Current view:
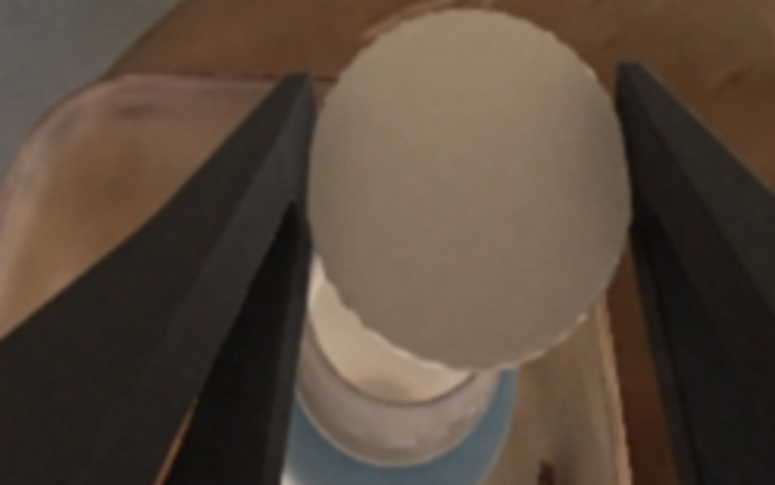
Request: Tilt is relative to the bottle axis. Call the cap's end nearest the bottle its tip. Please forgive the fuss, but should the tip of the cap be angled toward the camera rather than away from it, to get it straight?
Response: Yes
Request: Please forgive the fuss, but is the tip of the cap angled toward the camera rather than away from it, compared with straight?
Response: No
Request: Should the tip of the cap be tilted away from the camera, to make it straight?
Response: No
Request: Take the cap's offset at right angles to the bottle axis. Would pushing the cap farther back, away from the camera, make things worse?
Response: Yes
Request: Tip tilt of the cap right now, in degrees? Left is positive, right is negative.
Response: -5°
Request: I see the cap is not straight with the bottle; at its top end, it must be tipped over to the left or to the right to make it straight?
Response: It must be tipped to the right.
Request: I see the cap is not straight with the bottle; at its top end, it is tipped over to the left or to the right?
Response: It is tipped to the left.
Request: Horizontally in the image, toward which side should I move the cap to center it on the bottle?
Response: The left.
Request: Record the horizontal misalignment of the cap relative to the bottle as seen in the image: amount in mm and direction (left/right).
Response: 6 mm right
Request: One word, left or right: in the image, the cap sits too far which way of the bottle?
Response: right
